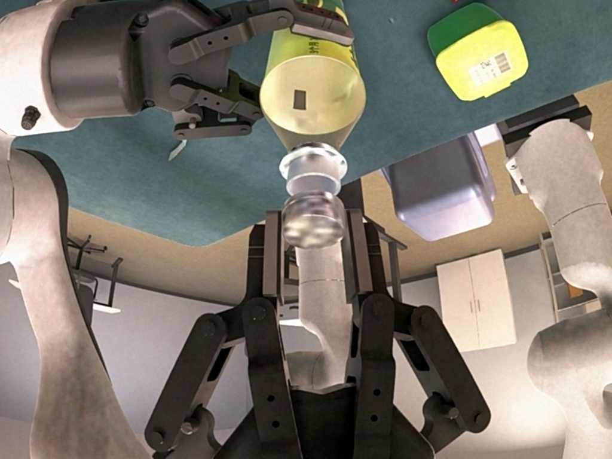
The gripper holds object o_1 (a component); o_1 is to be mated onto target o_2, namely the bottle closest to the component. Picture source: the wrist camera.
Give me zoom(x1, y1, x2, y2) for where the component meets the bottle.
zoom(250, 160, 360, 270)
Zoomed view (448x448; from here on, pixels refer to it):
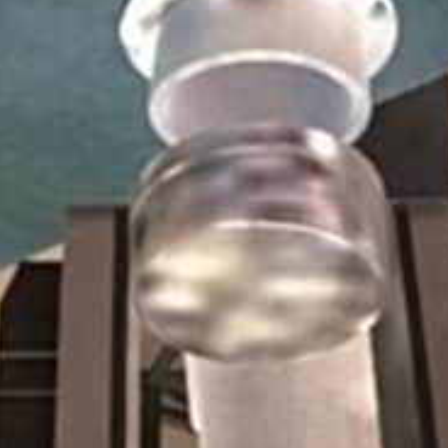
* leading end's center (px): [257, 208]
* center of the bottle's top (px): [259, 116]
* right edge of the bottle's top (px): [371, 115]
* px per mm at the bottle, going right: 8.9
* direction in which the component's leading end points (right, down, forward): [-0.03, -0.81, 0.59]
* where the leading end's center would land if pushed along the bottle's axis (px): [256, 128]
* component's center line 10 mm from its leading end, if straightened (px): [258, 292]
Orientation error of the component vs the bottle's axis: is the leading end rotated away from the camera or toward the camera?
away
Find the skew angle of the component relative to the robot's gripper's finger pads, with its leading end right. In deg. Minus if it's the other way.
0
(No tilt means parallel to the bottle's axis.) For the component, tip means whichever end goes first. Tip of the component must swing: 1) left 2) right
2
